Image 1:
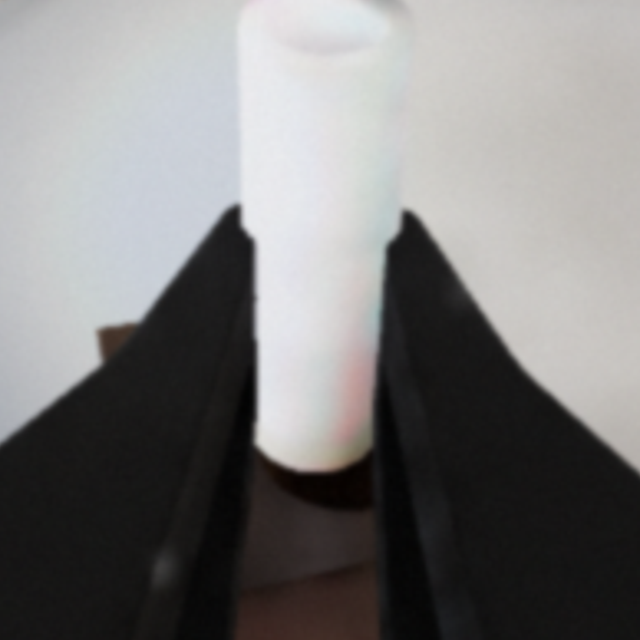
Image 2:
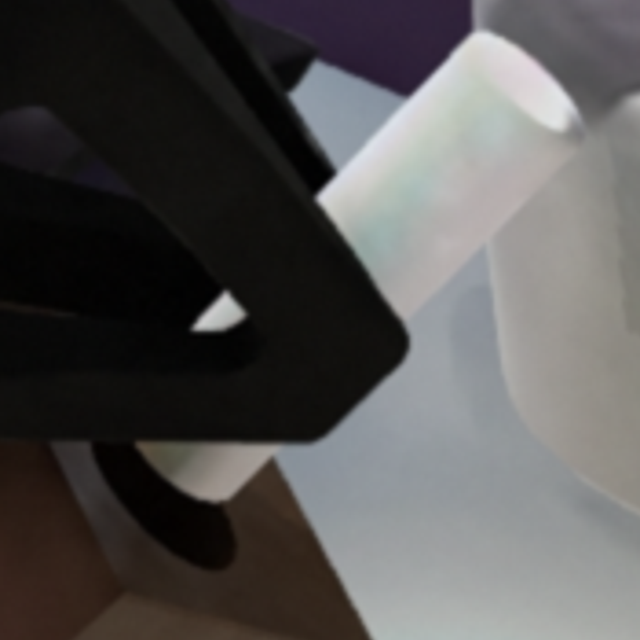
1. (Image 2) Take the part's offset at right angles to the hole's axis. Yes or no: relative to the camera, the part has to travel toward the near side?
Yes
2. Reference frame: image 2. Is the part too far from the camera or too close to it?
Too far from the camera, by 3.0 mm.
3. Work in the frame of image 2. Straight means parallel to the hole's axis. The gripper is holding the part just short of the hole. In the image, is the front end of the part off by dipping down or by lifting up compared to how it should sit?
down
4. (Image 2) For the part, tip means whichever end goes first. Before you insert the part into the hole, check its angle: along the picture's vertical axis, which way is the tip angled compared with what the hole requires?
Down
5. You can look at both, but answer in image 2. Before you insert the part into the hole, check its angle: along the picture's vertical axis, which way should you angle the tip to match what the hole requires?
Up
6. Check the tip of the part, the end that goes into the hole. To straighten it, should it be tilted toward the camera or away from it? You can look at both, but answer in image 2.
Toward the camera
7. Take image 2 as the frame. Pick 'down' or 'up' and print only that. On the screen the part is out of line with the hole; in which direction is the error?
up
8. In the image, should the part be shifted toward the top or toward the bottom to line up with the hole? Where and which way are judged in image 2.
Toward the bottom
